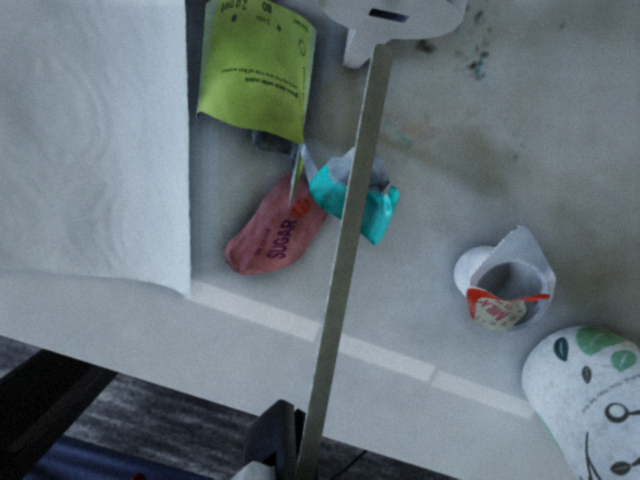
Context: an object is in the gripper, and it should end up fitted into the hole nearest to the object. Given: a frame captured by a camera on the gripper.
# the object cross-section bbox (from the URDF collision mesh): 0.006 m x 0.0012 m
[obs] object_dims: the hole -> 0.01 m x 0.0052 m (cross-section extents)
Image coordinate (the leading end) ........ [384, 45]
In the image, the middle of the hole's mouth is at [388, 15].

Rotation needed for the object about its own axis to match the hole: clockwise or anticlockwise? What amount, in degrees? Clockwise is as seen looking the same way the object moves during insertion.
Anticlockwise, 8°

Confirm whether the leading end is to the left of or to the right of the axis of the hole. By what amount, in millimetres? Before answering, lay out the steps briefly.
Leading end at [384, 45], hole at [388, 15]
Gap along the axis ≈ 5.6 mm
Pushed straight in, it lands at [388, 22]
Its miss has a component of 1.4 px to the right
Scale that way ≈ 3.78 px/mm
Offset = 1.4 / 3.78 = 0.4 mm
So: Right, 0.4 mm

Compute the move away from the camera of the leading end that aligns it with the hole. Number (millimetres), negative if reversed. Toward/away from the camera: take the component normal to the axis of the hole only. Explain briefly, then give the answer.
Leading end at [384, 45], hole at [388, 15]
Gap along the axis ≈ 5.6 mm
Pushed straight in, it lands at [388, 22]
Its miss has a component of 7.1 px further from the camera
Scale that way ≈ 1.39 px/mm
Offset = 7.1 / 1.39 = 5.1 mm
So: -5.1

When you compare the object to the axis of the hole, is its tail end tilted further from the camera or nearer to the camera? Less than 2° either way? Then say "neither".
Nearer

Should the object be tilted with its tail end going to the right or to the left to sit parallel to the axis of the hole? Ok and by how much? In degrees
Left, 1°

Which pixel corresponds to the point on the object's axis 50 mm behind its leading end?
[351, 223]

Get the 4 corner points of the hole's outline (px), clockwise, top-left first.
[371, 8], [410, 16], [404, 22], [367, 15]

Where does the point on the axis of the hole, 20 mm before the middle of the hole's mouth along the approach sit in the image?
[372, 97]

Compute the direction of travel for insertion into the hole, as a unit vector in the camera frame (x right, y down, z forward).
[0.16, -0.95, -0.27]

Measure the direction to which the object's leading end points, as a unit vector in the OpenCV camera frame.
[0.17, -0.98, -0.09]

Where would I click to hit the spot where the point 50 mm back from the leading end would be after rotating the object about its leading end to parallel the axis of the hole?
[350, 219]
